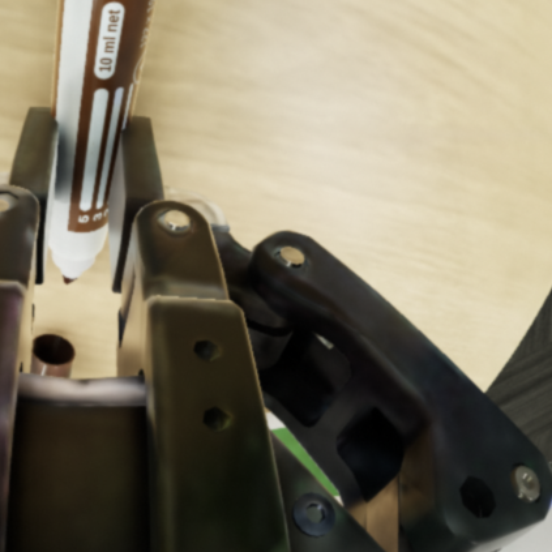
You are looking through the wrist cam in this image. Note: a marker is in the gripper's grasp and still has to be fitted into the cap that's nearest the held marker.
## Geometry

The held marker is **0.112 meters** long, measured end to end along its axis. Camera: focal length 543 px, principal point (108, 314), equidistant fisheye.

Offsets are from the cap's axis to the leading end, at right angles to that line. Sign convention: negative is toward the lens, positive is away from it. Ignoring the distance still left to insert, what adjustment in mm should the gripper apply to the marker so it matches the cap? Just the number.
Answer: -3

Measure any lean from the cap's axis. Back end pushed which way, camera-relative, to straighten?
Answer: Away from the camera.

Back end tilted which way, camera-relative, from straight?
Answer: Toward the camera.

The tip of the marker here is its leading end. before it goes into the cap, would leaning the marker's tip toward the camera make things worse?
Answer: no

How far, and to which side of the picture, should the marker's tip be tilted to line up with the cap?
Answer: 5° to the left

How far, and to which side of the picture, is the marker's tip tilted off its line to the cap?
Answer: 5° to the right
